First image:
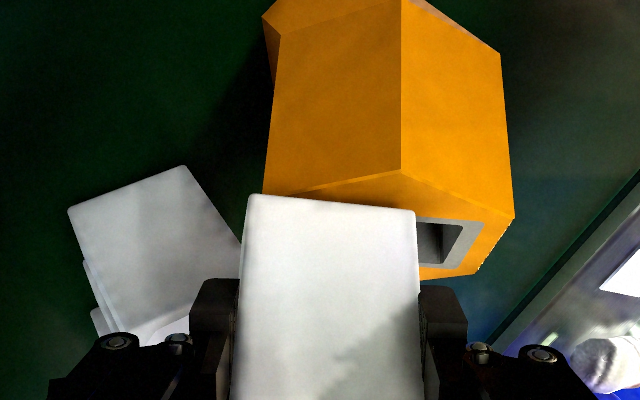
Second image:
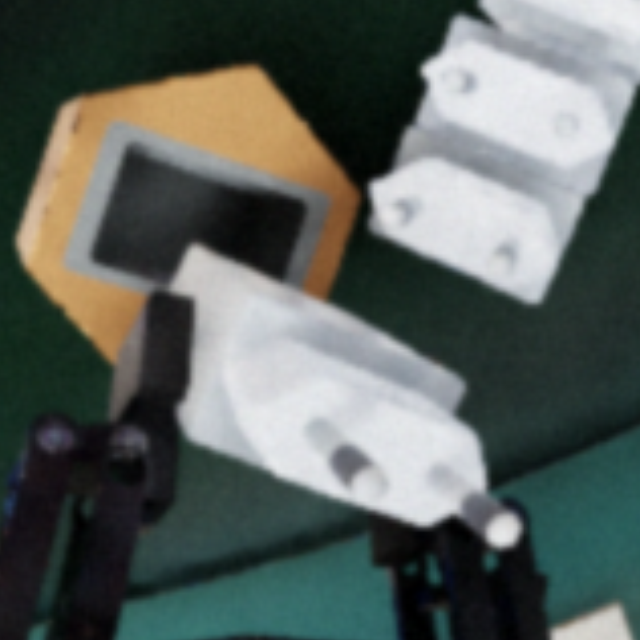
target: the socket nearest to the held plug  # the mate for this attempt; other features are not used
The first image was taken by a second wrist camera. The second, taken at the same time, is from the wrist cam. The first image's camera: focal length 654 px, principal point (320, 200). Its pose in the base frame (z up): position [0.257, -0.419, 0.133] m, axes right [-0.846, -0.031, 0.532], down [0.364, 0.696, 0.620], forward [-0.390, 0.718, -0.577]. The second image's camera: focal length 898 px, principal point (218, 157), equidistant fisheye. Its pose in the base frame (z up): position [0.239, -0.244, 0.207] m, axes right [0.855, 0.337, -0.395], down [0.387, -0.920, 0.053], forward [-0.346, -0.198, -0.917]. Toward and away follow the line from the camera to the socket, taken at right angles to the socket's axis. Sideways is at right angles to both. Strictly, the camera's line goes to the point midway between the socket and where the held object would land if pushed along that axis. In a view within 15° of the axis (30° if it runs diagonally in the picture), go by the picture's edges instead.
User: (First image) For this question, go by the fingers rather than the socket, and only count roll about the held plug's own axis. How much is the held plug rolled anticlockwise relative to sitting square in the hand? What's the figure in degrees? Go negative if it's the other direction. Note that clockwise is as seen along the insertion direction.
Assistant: -9

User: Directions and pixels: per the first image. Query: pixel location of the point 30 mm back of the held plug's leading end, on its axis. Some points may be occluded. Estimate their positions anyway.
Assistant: (322, 351)

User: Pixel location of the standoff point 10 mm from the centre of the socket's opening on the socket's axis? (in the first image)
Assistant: (378, 276)

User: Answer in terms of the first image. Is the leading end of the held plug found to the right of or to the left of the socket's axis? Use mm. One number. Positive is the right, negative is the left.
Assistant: -13.1

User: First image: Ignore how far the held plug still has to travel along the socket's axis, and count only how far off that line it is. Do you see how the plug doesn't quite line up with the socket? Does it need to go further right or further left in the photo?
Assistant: It needs to go further right.

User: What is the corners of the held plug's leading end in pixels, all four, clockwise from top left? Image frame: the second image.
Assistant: (190, 241), (356, 317), (306, 419), (138, 350)

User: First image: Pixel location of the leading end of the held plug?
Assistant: (325, 224)

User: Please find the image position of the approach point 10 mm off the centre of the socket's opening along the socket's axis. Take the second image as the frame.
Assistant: (214, 236)

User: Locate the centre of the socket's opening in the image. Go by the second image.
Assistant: (201, 231)

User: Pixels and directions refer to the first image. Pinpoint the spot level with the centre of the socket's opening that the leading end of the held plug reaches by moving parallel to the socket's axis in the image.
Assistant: (326, 207)

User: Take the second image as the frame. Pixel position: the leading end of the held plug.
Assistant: (250, 334)

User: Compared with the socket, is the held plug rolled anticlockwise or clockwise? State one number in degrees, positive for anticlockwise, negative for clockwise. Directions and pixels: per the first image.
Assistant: -7

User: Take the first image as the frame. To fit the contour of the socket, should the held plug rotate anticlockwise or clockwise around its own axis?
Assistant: anticlockwise

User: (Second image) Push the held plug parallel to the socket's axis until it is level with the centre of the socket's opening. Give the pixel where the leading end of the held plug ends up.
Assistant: (243, 329)

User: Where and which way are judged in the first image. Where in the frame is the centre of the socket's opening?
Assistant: (378, 240)

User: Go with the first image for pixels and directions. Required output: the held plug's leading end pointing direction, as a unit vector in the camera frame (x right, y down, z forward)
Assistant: [0.02, -0.86, 0.52]

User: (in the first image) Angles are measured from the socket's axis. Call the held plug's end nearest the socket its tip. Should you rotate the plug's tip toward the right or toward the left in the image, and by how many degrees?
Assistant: Toward the right, 2°

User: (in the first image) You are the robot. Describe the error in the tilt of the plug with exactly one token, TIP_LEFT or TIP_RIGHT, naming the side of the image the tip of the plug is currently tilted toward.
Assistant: TIP_LEFT

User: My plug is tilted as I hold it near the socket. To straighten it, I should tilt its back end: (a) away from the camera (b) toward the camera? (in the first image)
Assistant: a

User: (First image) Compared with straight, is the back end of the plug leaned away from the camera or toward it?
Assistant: Toward the camera

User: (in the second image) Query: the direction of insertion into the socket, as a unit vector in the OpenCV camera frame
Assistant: [-0.26, -0.01, 0.97]

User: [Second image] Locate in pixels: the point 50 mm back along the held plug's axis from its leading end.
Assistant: (336, 414)

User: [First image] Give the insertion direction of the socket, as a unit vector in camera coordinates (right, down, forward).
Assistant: [0.06, -0.88, 0.48]

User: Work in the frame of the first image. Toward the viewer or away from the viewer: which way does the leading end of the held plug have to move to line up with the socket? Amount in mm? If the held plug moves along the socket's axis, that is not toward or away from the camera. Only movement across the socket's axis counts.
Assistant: away, 16.9 mm
